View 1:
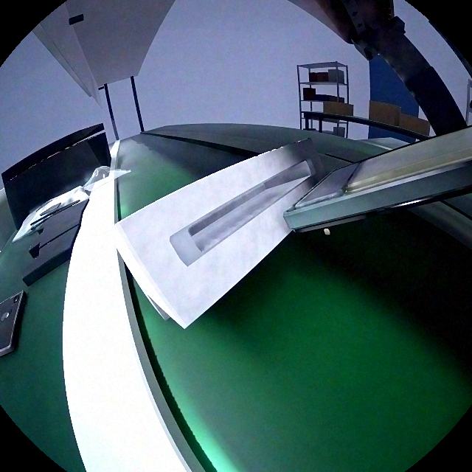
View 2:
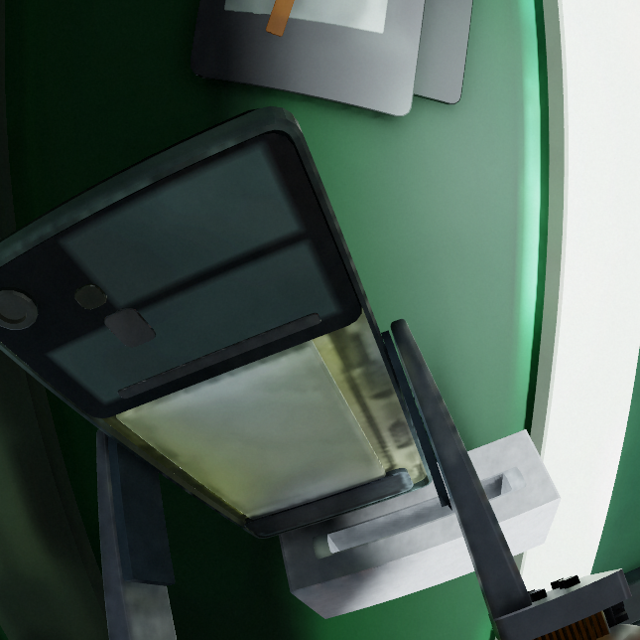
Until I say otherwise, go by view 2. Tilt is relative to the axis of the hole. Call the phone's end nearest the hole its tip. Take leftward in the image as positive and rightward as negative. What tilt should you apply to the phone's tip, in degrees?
5°
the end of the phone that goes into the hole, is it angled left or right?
right
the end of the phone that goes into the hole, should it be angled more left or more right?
left
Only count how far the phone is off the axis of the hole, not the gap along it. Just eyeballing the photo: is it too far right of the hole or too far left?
It's too far left.
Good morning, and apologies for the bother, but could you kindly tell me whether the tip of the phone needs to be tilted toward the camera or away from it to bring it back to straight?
Toward
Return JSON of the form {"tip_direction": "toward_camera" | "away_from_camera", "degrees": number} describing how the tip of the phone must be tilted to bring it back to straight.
{"tip_direction": "toward_camera", "degrees": 3}
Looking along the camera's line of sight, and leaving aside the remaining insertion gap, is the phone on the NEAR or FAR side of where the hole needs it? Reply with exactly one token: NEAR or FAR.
FAR
